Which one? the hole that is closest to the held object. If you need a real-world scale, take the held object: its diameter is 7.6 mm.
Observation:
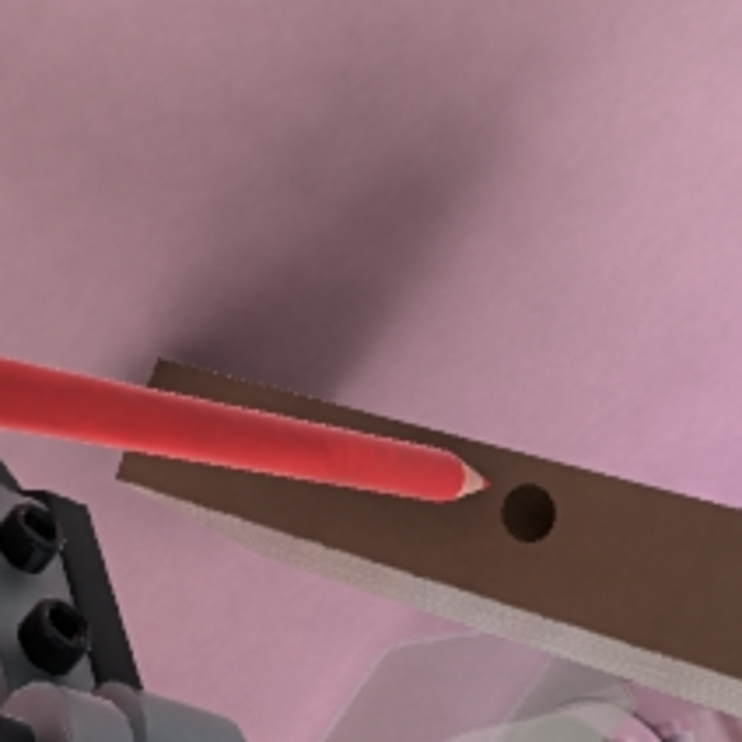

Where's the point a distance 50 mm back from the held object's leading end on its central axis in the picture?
(305, 449)
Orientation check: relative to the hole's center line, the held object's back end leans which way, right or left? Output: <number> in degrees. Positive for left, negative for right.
11
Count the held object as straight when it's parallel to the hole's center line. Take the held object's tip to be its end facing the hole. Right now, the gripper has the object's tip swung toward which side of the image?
Right
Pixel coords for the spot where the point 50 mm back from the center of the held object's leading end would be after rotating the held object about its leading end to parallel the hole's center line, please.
(359, 387)
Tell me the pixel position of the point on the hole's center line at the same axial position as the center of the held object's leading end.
(514, 502)
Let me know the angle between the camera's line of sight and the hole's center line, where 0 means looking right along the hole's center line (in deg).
23°
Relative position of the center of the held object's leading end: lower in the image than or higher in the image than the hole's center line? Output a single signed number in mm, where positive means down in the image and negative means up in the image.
-3.3
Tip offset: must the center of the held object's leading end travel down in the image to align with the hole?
yes
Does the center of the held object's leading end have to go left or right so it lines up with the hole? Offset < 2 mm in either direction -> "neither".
right
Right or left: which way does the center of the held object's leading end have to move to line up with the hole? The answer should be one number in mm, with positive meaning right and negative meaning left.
4.1
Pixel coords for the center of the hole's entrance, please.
(528, 513)
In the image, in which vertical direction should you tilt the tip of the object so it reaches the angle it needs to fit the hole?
Down
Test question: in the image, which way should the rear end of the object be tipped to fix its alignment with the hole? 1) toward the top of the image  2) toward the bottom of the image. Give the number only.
1
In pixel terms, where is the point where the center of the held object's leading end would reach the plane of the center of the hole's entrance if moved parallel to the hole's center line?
(501, 495)
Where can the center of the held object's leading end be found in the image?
(487, 484)
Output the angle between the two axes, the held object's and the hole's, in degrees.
13°
